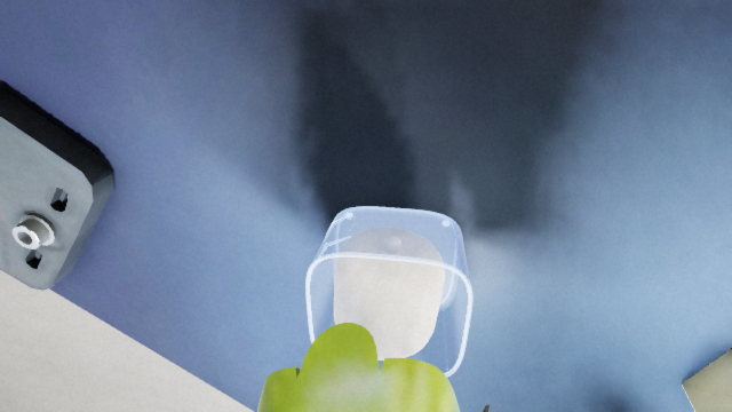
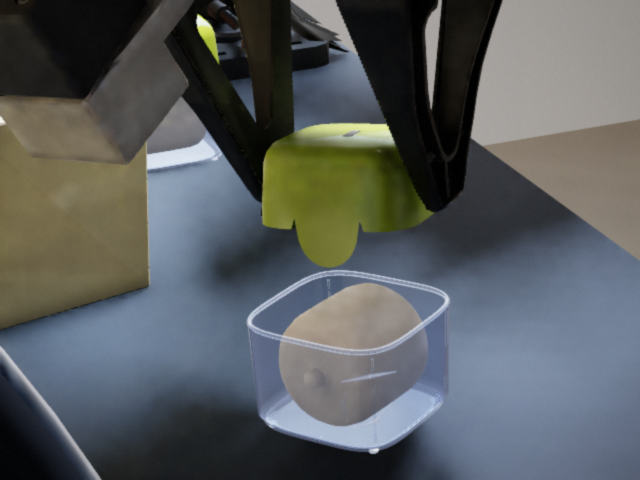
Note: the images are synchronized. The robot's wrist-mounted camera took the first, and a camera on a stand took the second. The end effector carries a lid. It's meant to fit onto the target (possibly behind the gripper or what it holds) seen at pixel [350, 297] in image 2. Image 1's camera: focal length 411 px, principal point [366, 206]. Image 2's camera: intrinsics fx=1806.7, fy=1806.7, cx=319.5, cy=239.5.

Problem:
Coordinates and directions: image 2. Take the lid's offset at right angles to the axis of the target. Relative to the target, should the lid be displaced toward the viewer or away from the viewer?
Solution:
Toward the viewer

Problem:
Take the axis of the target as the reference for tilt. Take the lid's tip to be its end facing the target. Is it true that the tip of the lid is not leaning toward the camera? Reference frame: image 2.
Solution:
No

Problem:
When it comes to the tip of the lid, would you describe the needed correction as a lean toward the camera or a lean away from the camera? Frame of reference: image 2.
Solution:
Away

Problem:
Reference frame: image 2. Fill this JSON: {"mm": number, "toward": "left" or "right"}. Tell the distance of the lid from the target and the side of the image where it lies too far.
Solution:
{"mm": 1.9, "toward": "right"}

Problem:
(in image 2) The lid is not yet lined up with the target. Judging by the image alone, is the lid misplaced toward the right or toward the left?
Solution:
Toward the right

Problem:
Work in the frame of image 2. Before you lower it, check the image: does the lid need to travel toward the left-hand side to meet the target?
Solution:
Yes
